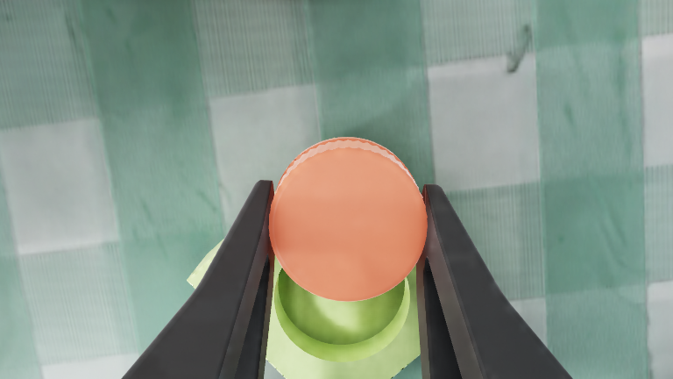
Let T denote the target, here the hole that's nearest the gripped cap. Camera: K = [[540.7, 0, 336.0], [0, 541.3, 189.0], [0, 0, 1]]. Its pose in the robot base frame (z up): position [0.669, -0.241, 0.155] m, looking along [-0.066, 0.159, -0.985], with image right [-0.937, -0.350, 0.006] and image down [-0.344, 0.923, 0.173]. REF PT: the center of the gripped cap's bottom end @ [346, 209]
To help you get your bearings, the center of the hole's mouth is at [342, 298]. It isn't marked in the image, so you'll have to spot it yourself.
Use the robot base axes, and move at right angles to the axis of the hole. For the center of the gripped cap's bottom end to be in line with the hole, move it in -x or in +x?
-x
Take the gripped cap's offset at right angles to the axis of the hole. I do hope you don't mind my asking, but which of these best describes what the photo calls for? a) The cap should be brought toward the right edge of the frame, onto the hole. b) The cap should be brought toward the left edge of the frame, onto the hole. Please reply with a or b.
b
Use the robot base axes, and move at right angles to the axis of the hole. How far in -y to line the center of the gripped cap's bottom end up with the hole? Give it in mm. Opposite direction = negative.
-24.3
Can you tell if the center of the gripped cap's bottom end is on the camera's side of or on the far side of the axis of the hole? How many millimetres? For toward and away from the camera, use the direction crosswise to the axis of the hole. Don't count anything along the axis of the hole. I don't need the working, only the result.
25.5 mm to the camera's side
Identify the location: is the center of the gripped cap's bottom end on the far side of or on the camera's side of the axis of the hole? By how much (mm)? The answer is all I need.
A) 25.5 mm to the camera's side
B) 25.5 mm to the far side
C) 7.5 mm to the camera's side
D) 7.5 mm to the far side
A
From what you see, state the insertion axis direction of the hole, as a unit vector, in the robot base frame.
[0.00, 0.00, -1.00]
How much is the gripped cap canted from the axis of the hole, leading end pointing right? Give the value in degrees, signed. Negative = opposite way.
0
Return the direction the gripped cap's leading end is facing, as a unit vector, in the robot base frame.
[0.00, -0.02, -1.00]
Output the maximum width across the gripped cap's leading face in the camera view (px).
145
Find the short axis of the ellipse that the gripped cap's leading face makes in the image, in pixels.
140
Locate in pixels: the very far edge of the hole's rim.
[346, 361]
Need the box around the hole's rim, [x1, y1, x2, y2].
[274, 232, 409, 362]
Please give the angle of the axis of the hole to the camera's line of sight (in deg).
21
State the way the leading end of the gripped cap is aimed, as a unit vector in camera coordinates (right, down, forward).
[0.00, -0.19, 0.98]
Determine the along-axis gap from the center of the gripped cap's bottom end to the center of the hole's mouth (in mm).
10.6
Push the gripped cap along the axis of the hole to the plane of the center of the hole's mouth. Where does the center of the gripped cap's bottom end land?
[345, 200]
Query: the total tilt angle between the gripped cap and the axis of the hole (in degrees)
1
